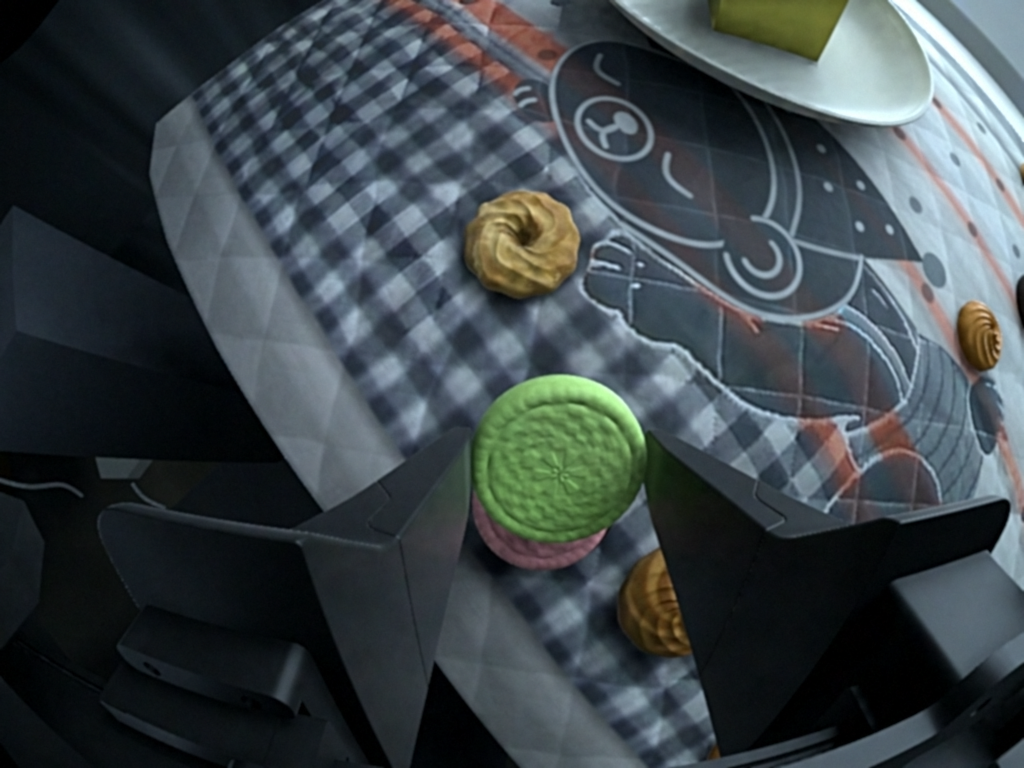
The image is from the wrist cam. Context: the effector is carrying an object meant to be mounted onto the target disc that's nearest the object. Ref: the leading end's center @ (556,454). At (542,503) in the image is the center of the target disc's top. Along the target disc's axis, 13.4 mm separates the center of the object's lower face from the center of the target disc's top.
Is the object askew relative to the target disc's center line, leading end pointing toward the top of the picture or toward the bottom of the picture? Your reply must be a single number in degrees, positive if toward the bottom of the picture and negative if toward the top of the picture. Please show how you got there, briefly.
Leading end at (556,454)
10 mm back along its center line: (560,473)
If it were straight, that would be at (558,454)
The difference has a component of 19.4 px toward the bottom of the picture
At about 4.43 px/mm, that's 19.4 / 4.43 = 4.4 mm
Its rear end leans asin(4.4 / 10) = 26° that way, so its leading end points toward the top of the picture
Final answer: -26
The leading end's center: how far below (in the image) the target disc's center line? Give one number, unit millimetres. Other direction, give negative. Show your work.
Leading end at (556,454), target disc at (542,503)
Gap along the axis ≈ 13.4 mm
Pushed straight on, it lands at (555,454)
Its miss has a component of 48.4 px toward the top of the picture
Scale that way ≈ 3.63 px/mm
Offset = 48.4 / 3.63 = 13.3 mm
Final answer: -13.3
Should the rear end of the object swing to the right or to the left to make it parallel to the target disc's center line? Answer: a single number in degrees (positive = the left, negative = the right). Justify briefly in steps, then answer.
Leading end at (556,454)
10 mm back along its center line: (560,473)
If it were straight, that would be at (558,454)
The difference has a component of 2.3 px to the right
At about 4.44 px/mm, that's 2.3 / 4.44 = 0.5 mm
Its rear end leans asin(0.5 / 10) = 3° that way, so its leading end points to the left
Final answer: 3
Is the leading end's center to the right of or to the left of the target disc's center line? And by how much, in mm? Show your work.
Leading end at (556,454), target disc at (542,503)
Gap along the axis ≈ 13.4 mm
Pushed straight on, it lands at (555,454)
Its miss has a component of 13.0 px to the right
Scale that way ≈ 3.66 px/mm
Offset = 13.0 / 3.66 = 3.6 mm
Final answer: Right, 3.6 mm
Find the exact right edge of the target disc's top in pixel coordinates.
(612,502)
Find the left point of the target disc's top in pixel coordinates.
(472,502)
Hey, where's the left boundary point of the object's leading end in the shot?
(472,456)
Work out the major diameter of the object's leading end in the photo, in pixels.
166 px
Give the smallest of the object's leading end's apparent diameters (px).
149 px
